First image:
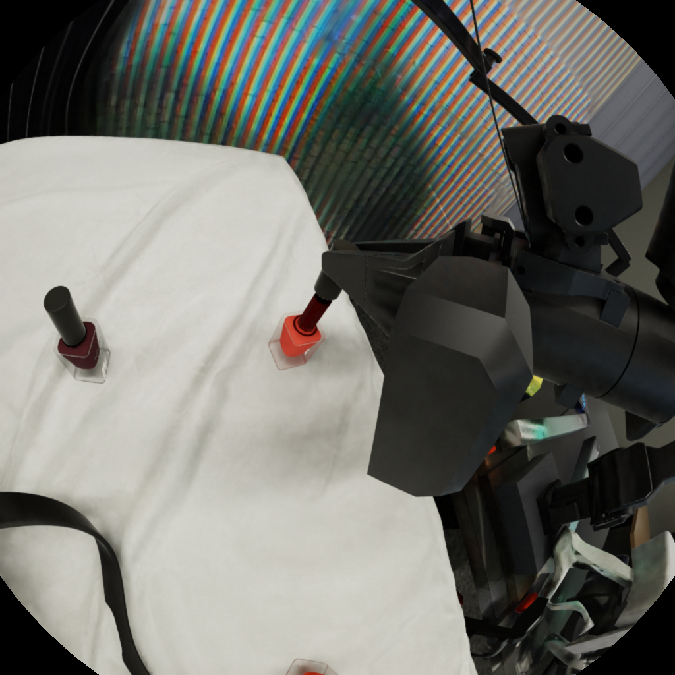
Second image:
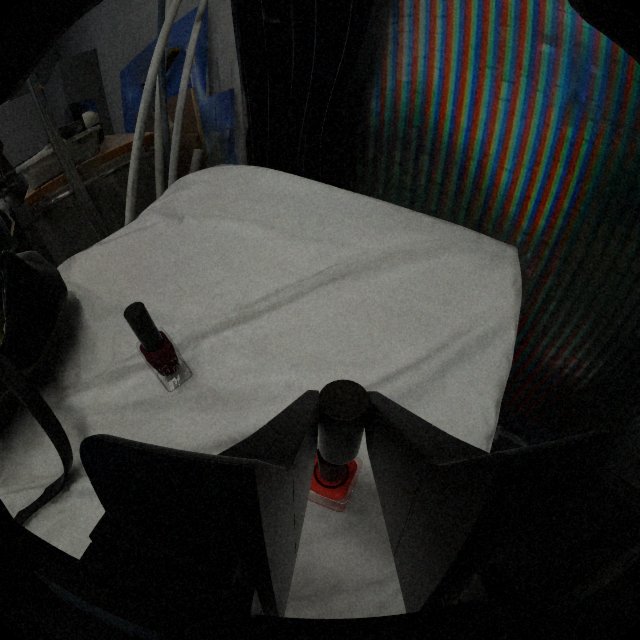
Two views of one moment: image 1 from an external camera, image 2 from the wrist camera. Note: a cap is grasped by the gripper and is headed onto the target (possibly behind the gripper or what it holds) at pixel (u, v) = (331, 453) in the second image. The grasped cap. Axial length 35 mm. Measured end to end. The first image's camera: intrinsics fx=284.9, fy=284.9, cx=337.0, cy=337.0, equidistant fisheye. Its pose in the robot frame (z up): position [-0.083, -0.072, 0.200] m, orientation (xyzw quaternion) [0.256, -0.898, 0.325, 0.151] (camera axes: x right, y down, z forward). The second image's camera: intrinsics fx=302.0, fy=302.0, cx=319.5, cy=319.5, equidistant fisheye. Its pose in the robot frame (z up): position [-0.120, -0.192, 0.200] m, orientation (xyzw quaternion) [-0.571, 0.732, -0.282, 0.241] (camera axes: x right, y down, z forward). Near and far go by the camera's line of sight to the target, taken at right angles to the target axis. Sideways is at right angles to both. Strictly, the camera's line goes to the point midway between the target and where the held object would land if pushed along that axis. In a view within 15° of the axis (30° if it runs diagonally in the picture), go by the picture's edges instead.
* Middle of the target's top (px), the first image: (323, 298)
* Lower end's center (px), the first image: (326, 290)
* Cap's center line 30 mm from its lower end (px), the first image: (344, 253)
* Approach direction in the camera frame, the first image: [-0.44, 0.51, 0.74]
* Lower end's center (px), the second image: (339, 446)
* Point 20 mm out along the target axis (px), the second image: (331, 436)
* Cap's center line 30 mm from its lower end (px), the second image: (343, 406)
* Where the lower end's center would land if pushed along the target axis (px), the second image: (338, 449)
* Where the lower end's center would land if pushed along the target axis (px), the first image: (324, 294)
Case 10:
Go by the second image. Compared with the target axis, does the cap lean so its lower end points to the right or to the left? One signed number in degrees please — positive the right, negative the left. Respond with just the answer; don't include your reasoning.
-1
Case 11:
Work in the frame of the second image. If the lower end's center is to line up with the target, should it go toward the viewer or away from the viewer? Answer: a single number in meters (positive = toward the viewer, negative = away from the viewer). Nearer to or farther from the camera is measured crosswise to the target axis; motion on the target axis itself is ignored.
0.0019
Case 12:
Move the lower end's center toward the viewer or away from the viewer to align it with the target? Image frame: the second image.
Toward
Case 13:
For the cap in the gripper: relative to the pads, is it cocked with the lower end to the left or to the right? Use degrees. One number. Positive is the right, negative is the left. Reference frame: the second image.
2
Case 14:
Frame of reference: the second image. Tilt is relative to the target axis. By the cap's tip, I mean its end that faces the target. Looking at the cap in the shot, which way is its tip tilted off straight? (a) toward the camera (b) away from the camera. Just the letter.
a
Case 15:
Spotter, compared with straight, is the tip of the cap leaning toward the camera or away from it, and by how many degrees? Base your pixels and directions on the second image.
Toward the camera, 7°
